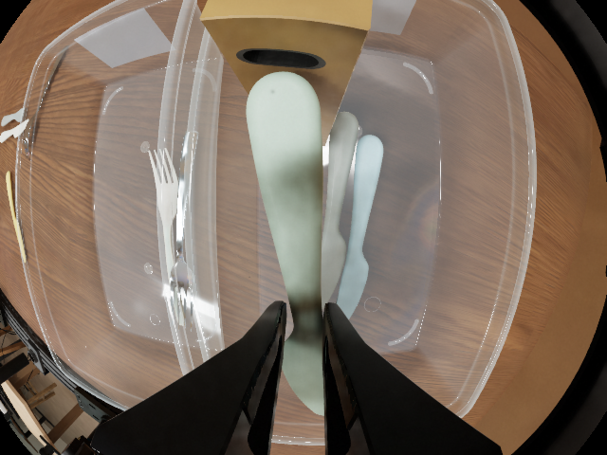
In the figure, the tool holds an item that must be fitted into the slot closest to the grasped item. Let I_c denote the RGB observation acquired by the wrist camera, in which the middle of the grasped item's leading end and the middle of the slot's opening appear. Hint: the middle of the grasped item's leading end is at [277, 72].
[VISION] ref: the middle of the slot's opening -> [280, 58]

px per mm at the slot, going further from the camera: 1.6
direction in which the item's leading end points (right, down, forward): [-0.11, -0.94, -0.33]
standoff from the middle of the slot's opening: 4 mm
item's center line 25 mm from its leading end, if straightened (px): [262, 149]
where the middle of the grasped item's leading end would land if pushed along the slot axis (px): [280, 61]

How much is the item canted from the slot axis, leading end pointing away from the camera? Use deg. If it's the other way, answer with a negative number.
-8.0

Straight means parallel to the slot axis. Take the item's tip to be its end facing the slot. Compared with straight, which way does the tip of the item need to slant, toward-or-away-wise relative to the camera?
Away from the camera

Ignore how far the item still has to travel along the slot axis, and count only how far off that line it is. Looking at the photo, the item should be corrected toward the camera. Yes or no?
Yes

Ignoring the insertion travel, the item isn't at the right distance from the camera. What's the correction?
Bring it closer to the camera.

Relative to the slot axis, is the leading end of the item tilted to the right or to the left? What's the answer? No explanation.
left

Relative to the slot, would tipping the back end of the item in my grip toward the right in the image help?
No
